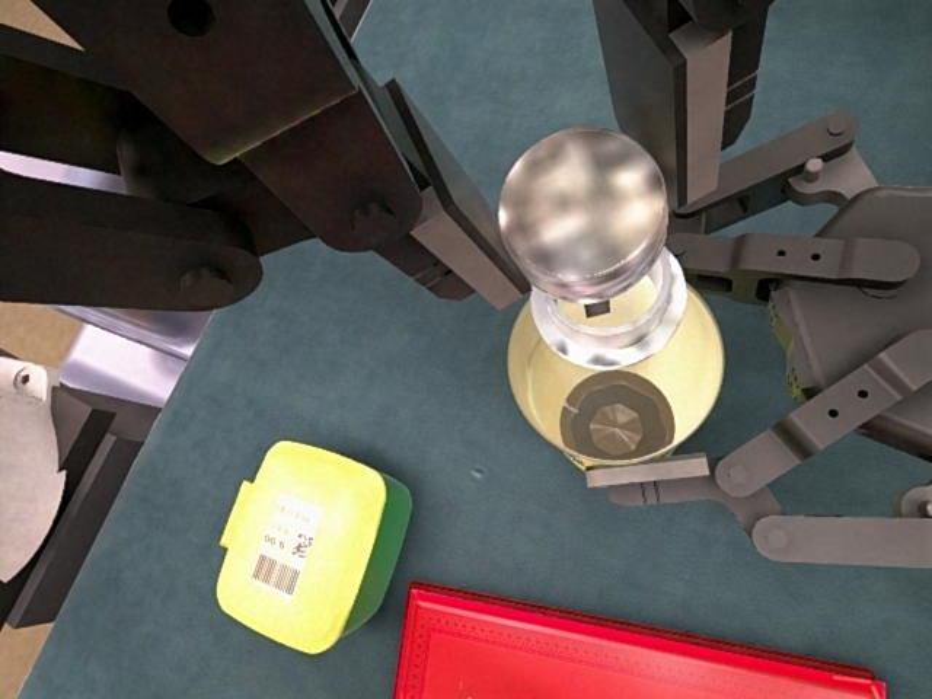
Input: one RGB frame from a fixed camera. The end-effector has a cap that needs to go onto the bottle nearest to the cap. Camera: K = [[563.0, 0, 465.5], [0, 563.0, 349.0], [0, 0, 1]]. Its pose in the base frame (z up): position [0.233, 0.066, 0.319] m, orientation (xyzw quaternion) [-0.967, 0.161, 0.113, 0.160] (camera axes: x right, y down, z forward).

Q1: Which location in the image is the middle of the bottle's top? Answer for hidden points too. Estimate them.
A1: (604, 274)
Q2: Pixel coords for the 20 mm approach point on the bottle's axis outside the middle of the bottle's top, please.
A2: (598, 225)
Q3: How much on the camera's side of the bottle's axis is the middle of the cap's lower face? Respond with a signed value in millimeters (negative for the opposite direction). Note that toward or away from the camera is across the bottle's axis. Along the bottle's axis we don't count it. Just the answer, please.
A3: -5.3
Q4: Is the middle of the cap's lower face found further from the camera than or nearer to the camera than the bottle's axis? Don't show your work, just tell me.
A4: Further
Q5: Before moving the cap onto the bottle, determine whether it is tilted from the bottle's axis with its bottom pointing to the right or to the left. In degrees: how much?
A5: Right, 3°
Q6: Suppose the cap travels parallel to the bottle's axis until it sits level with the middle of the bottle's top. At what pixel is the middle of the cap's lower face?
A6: (589, 251)
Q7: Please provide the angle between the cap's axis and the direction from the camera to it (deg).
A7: 19°
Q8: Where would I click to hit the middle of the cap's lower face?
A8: (585, 228)
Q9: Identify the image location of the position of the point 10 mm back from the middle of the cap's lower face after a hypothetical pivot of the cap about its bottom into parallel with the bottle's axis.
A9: (581, 199)
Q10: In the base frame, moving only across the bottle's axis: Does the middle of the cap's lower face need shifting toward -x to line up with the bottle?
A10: No
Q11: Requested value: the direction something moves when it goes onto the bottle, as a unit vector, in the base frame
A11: [0.00, 0.00, -1.00]
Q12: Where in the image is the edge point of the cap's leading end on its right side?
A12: (666, 212)
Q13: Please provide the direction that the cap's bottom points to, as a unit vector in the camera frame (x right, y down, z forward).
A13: [0.31, 0.11, 0.95]
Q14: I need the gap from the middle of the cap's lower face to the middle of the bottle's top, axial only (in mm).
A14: 9.7 mm
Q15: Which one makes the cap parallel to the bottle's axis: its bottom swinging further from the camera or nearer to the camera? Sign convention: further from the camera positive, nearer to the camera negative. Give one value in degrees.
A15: -9
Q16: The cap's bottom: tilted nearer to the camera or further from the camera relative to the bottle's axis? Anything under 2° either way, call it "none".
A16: Further
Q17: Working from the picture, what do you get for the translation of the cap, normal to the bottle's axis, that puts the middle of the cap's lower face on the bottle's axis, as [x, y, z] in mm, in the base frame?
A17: [0.9, -5.7, 0.0]
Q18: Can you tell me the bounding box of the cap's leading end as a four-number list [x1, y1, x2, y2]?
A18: [510, 154, 667, 304]
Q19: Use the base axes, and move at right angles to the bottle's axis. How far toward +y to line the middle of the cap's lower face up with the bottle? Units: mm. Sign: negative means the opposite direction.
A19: -5.7
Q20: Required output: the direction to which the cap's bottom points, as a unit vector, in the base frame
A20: [0.09, 0.14, -0.99]
